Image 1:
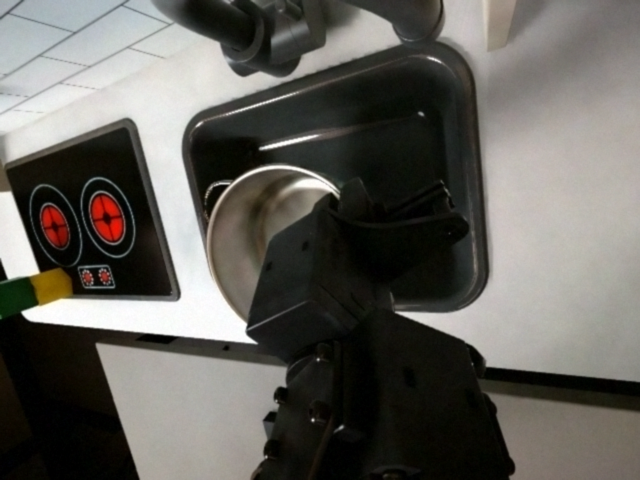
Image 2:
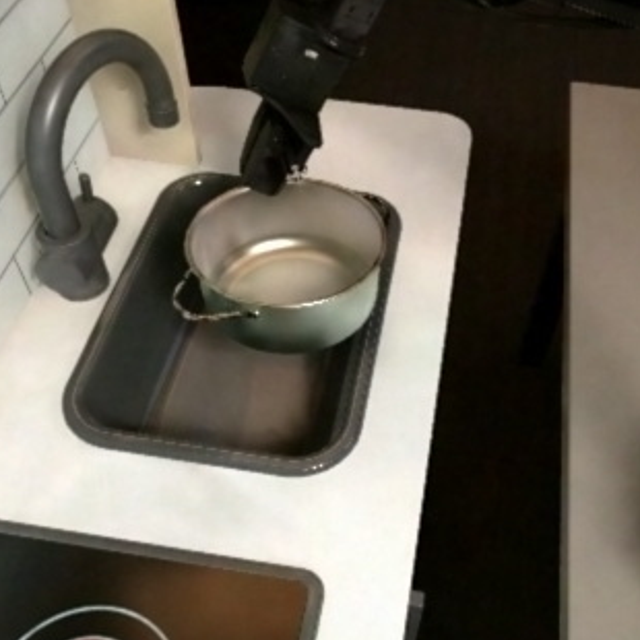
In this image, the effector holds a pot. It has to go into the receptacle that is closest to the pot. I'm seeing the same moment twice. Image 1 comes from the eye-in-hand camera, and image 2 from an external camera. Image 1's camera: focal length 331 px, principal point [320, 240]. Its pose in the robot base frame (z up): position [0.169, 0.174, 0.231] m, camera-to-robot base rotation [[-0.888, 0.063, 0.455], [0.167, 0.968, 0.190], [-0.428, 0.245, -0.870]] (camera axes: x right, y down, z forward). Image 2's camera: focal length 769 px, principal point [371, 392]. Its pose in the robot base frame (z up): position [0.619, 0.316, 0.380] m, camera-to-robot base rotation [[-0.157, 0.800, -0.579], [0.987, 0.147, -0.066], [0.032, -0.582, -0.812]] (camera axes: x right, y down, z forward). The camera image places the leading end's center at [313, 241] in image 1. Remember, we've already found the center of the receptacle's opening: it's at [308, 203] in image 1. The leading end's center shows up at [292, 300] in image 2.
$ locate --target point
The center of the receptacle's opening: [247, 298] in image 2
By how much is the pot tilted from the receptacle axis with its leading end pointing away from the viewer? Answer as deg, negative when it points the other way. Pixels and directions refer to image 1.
4
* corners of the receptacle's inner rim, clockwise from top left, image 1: [180, 128], [456, 41], [477, 304], [221, 298]
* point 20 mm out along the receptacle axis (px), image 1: [295, 208]
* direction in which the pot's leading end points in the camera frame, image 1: [0.37, -0.21, 0.90]
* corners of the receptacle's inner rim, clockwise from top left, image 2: [180, 172], [394, 200], [337, 466], [61, 422]
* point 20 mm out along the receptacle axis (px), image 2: [244, 277]
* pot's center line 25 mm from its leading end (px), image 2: [289, 270]
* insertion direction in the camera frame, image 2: [-0.03, 0.58, 0.81]
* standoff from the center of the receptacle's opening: 3.5 mm
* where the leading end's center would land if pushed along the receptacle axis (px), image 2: [292, 303]
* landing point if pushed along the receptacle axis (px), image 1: [315, 240]

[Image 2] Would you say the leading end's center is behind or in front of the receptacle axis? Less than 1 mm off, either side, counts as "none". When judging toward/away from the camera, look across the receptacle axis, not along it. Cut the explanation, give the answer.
in front

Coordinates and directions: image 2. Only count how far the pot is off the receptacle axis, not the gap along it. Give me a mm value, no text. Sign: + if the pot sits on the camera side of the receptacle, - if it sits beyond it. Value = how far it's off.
8.4
